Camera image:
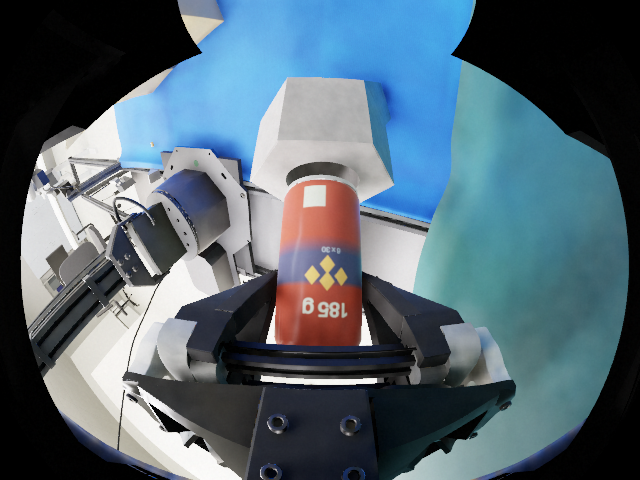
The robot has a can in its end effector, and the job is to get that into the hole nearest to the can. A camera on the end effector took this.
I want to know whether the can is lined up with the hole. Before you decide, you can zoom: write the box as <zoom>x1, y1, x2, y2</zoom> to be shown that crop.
<zoom>140, 70, 450, 380</zoom>
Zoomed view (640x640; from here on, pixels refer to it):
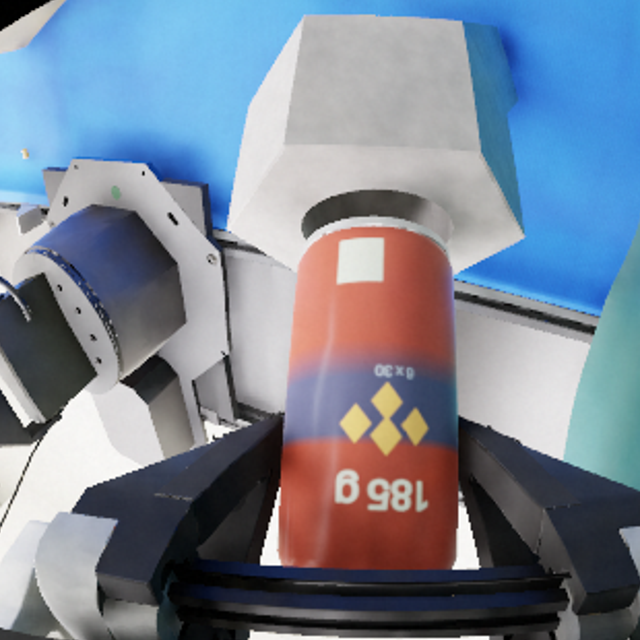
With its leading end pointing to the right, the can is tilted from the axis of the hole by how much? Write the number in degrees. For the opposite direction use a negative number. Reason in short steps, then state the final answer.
Leading end at (375, 257)
50 mm back along its center line: (371, 399)
If it were straight, that would be at (373, 401)
The difference has a component of 1.6 px to the left
At about 3.2 px/mm, that's 1.6 / 3.2 = 0.5 mm
Its back end leans asin(0.5 / 50) = 1° that way, so its leading end points to the right
Answer: 1
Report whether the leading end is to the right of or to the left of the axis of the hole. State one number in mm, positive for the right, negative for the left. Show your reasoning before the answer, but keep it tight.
Leading end at (375, 257), hole at (376, 231)
Gap along the axis ≈ 10.5 mm
Pushed straight in, it lands at (376, 231)
Its miss has a component of 0.8 px to the left
Scale that way ≈ 2.82 px/mm
Offset = 0.8 / 2.82 = 0.3 mm
Answer: -0.3
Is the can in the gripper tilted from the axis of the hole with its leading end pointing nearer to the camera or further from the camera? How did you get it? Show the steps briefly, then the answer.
If it were straight, the can would be seen about 64° from end-on
It's seen about 60° from end-on
Its back end leans 64 - 60 = 4° nearer to the camera, so its leading end points further from the camera
Answer: further
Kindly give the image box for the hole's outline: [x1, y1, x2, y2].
[300, 189, 453, 263]
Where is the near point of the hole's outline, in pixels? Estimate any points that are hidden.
(377, 188)
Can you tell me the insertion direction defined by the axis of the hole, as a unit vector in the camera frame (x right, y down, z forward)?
[0.02, -0.96, 0.27]
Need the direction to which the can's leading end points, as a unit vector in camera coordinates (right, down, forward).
[0.03, -0.94, 0.33]
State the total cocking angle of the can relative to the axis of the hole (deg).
4°
